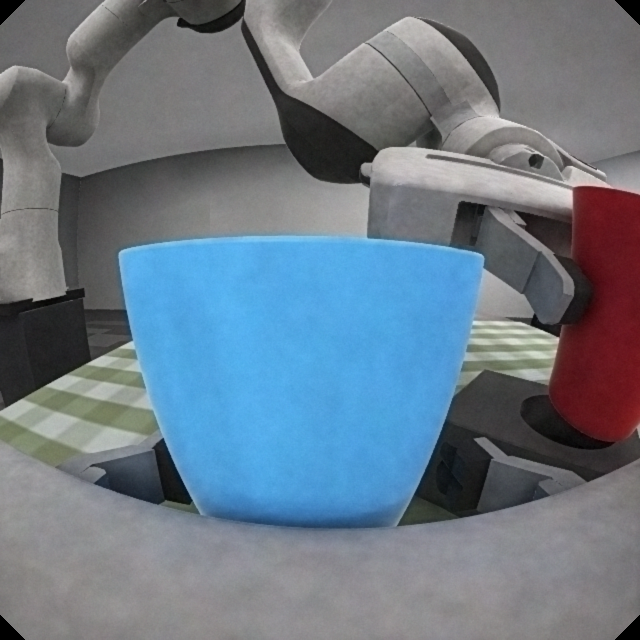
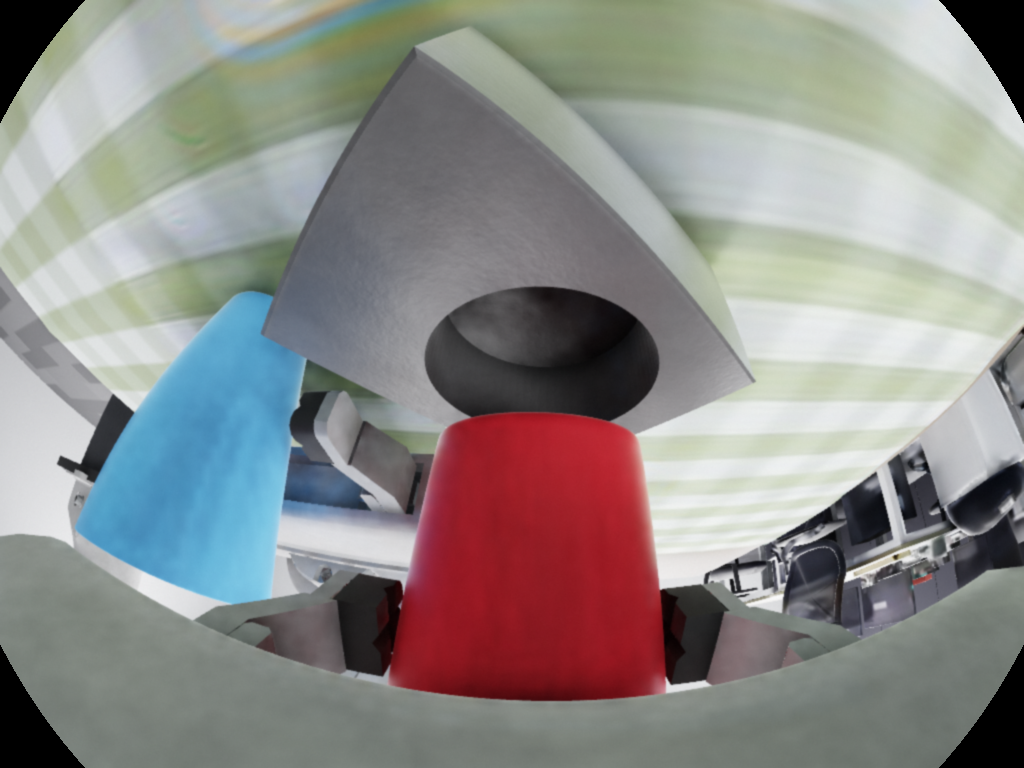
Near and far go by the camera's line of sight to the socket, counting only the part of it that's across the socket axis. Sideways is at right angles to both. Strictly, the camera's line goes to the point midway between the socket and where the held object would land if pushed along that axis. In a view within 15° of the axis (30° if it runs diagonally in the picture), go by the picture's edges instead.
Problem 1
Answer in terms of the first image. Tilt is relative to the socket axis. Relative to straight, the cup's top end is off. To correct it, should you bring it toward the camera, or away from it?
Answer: away

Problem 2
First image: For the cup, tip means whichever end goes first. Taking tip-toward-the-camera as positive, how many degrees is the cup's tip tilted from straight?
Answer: -8 degrees

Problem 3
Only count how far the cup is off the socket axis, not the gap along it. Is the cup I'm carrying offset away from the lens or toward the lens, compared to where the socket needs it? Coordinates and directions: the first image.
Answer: It's offset toward the lens.

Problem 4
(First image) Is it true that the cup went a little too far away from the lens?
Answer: No

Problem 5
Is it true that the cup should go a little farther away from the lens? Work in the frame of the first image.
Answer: Yes

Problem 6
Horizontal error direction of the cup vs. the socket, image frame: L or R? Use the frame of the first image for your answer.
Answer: R

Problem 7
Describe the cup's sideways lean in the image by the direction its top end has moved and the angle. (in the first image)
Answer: Right, 10°
